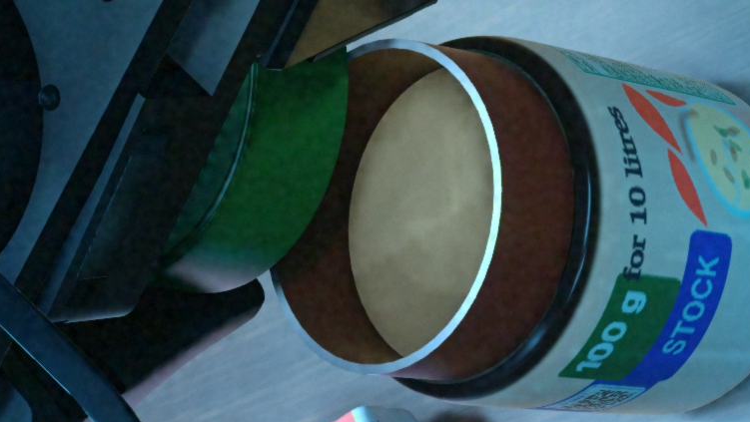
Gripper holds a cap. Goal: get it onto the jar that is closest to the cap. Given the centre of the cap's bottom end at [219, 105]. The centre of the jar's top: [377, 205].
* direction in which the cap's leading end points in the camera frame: [0.72, 0.10, 0.69]
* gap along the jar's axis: 14.6 mm
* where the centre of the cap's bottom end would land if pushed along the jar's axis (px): [280, 115]

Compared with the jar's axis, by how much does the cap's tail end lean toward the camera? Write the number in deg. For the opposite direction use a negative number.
0

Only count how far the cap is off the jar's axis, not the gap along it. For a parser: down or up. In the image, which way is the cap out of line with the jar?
up

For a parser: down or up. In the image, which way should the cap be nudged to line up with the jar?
down

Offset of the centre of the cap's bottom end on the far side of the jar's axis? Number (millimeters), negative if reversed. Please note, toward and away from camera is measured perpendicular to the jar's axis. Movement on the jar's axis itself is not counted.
29.0

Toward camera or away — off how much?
29.0 mm away from the camera.
